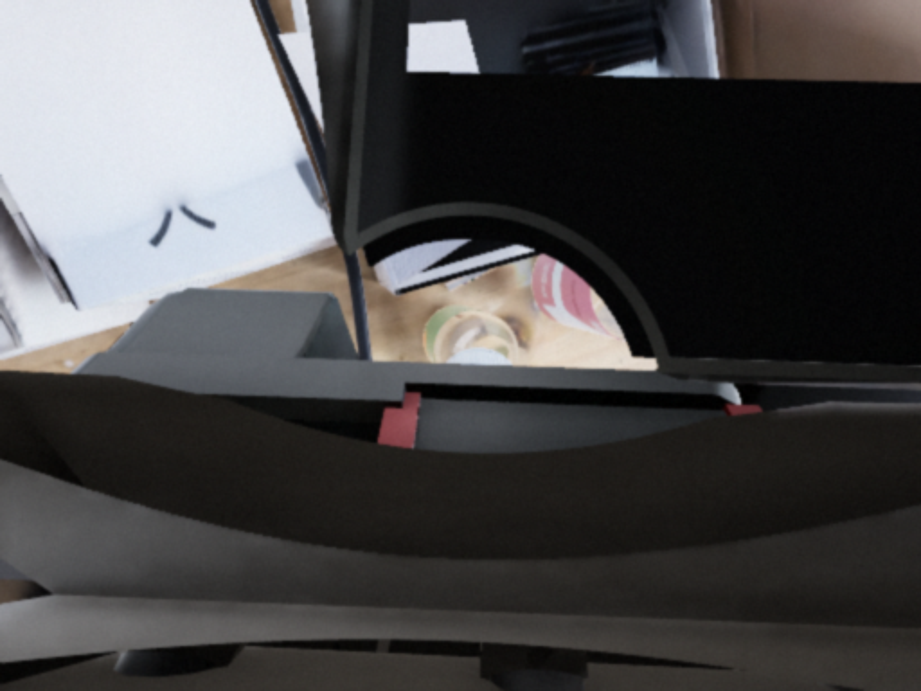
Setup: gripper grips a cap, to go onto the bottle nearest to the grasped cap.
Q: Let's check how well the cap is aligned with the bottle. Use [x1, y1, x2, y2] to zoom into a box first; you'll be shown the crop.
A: [320, 270, 590, 540]
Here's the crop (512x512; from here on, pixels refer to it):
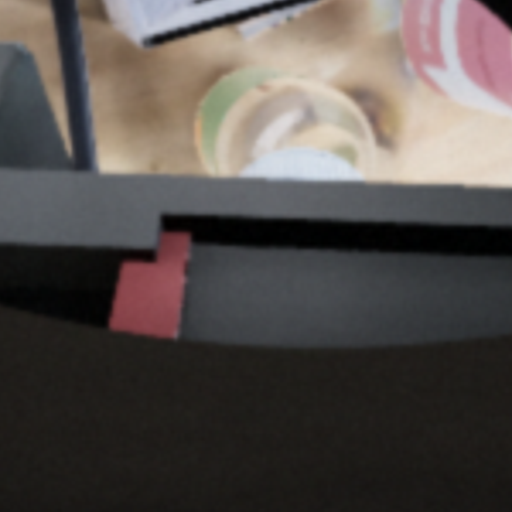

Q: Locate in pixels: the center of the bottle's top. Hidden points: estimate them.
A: (350, 190)

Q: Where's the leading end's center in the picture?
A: (299, 225)

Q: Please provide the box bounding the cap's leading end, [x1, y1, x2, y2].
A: [219, 147, 379, 300]

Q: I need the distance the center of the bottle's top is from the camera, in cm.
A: 19.7 cm

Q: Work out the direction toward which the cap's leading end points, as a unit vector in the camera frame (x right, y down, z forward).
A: [0.02, -0.21, 0.98]

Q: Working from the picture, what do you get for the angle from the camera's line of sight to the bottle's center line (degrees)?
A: 25°

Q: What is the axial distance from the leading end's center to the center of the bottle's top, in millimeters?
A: 30.0 mm

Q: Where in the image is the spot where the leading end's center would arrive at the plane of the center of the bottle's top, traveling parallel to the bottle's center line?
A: (261, 190)
